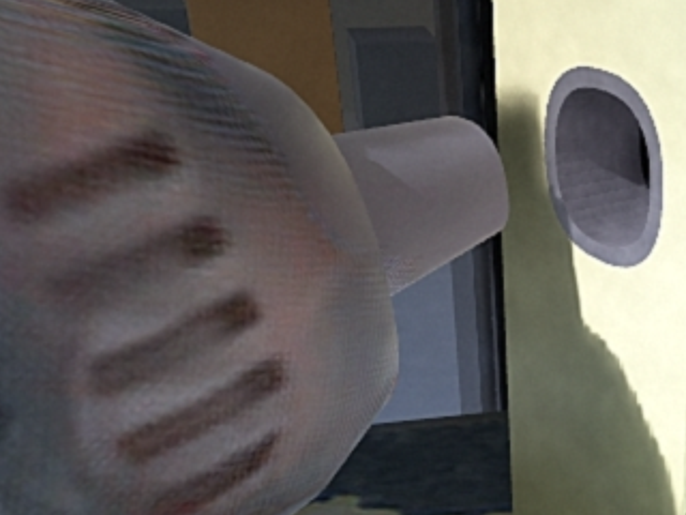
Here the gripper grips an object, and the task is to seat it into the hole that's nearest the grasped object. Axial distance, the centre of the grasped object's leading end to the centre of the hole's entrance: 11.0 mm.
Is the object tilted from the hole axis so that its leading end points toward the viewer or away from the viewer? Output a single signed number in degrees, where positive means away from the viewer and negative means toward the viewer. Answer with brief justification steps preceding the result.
If it were straight, the object would be seen about 59° from end-on
It's seen about 58° from end-on
Its rear end leans 59 - 58 = 1° toward the viewer, so its leading end points away from the viewer
Answer: 1
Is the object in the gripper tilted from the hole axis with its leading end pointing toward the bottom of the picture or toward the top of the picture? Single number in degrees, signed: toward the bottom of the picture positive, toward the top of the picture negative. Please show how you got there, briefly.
Leading end at [471, 175]
50 mm back along its center line: [127, 299]
If it were straight, that would be at [99, 241]
The difference has a component of 62.8 px toward the bottom of the picture
At about 9.06 px/mm, that's 62.8 / 9.06 = 6.9 mm
Its rear end leans asin(6.9 / 50) = 8° that way, so its leading end points toward the top of the picture
Answer: -8
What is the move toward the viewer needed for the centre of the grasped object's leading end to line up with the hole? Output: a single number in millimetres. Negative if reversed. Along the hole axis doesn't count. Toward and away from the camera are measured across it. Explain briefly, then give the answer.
Leading end at [471, 175], hole at [601, 169]
Gap along the axis ≈ 11.0 mm
Pushed straight in, it lands at [536, 163]
Its miss has a component of 62.6 px away from the viewer
Scale that way ≈ 4.07 px/mm
Offset = 62.6 / 4.07 = 15.4 mm
Answer: 15.4
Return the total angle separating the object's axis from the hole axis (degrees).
8 degrees
